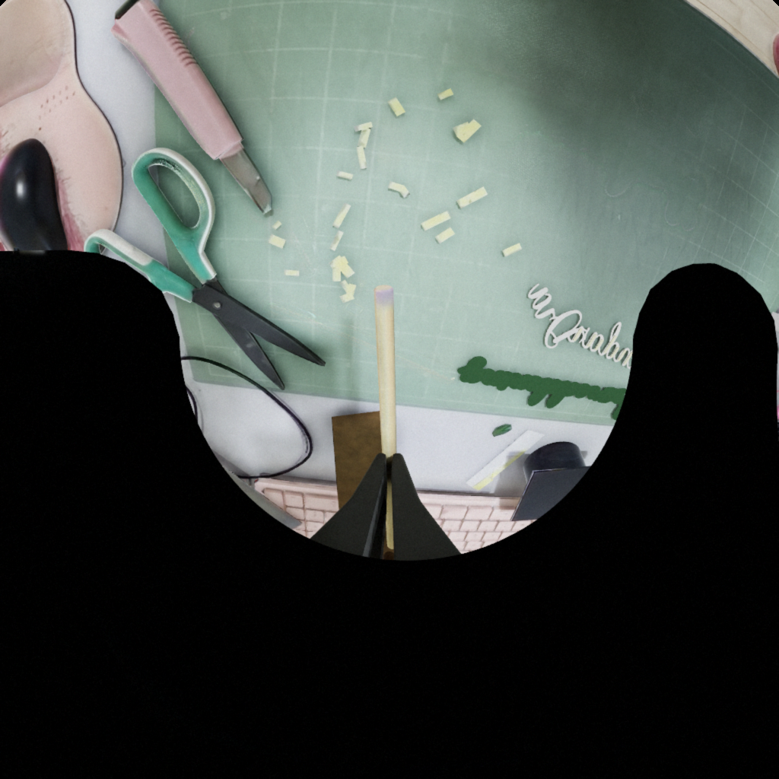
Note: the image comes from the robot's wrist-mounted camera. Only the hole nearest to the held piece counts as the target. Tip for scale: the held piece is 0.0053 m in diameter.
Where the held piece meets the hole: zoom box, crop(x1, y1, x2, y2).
crop(350, 500, 450, 600)
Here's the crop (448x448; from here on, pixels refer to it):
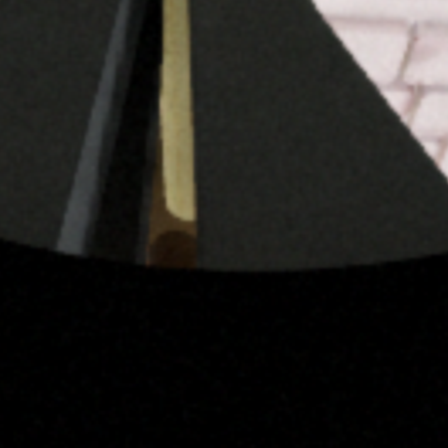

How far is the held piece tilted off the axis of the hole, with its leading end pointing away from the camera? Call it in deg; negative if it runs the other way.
-7

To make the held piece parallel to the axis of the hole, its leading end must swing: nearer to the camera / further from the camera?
further

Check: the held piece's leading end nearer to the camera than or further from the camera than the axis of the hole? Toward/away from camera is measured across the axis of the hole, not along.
nearer

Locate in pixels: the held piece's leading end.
(190, 202)

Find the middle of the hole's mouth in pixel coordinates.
(175, 256)

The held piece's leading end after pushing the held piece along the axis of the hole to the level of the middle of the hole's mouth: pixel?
(193, 269)

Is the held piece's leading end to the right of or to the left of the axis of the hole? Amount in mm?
right, 2.0 mm

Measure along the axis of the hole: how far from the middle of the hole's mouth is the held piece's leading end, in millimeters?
20.0 mm

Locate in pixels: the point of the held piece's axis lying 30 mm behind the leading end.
(184, 41)

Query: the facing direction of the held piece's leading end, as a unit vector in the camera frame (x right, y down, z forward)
[0.03, 0.82, 0.57]
